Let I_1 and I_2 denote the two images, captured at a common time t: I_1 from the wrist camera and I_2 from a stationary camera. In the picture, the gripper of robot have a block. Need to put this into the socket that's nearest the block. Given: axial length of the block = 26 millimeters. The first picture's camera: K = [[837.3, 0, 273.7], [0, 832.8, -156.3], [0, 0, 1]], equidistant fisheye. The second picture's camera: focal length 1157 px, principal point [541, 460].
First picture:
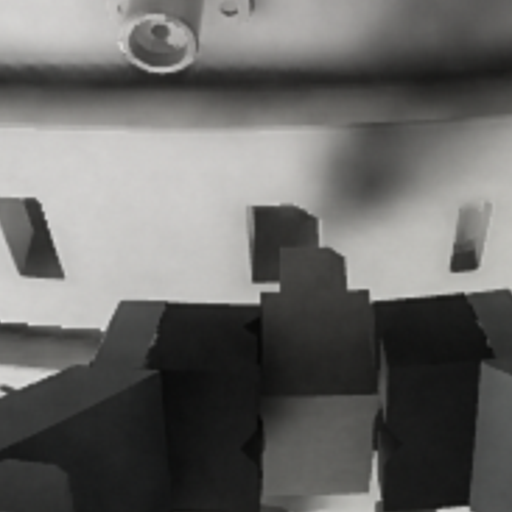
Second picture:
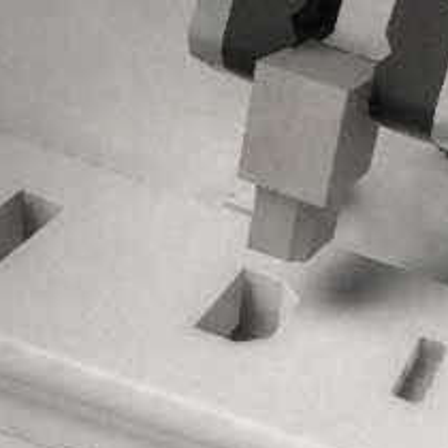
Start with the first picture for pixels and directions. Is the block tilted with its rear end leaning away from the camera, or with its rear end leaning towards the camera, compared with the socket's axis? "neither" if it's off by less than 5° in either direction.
Towards
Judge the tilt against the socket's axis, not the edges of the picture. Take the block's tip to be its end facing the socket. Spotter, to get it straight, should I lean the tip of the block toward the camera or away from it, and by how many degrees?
Toward the camera, 9.3°
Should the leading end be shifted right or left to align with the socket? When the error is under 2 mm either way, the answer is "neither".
Left
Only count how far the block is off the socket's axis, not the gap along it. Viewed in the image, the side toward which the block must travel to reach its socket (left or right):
Left
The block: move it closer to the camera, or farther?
Farther
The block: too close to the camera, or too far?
Too close
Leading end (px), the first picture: [312, 291]
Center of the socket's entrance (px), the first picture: [284, 246]
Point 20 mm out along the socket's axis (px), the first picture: [285, 364]
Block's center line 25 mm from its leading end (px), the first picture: [316, 444]
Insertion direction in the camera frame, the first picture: [0.00, -0.41, 0.91]
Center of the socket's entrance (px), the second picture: [251, 306]
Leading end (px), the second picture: [293, 240]
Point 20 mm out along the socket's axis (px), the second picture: [267, 187]
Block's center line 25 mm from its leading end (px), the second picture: [327, 69]
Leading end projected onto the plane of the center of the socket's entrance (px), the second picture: [284, 301]
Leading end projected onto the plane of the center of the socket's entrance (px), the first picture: [309, 229]
